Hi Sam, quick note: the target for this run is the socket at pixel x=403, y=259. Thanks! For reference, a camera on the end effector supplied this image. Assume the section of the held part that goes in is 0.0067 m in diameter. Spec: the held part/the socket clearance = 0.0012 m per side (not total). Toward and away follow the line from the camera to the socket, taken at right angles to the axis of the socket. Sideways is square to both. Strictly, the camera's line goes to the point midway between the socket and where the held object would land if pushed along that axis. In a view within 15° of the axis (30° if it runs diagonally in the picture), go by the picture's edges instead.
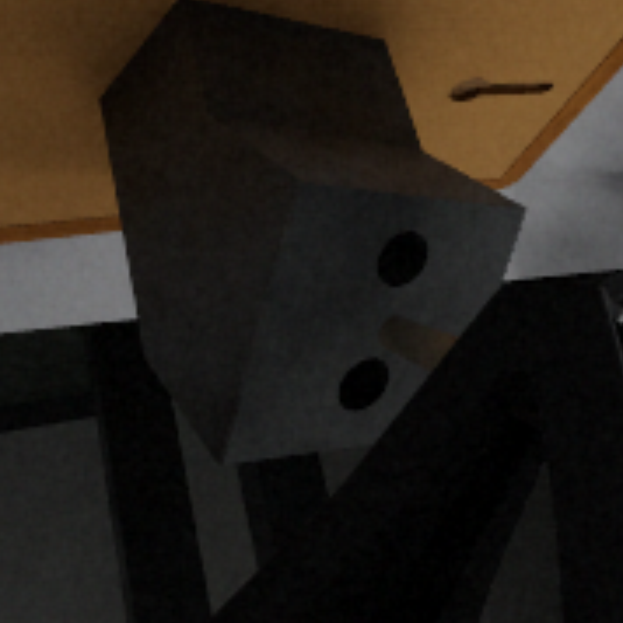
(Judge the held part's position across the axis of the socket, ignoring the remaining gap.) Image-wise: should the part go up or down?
Up
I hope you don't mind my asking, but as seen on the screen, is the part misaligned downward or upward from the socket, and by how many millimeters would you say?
Downward, 9.4 mm
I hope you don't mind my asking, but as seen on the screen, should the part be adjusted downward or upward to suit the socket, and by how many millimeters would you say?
Upward, 9.4 mm
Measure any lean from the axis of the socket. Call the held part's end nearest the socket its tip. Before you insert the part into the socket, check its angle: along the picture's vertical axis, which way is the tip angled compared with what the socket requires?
Down
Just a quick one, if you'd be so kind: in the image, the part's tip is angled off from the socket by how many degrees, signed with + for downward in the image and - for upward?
+12°
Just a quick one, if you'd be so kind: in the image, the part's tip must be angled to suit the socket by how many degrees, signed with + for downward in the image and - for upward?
-12°
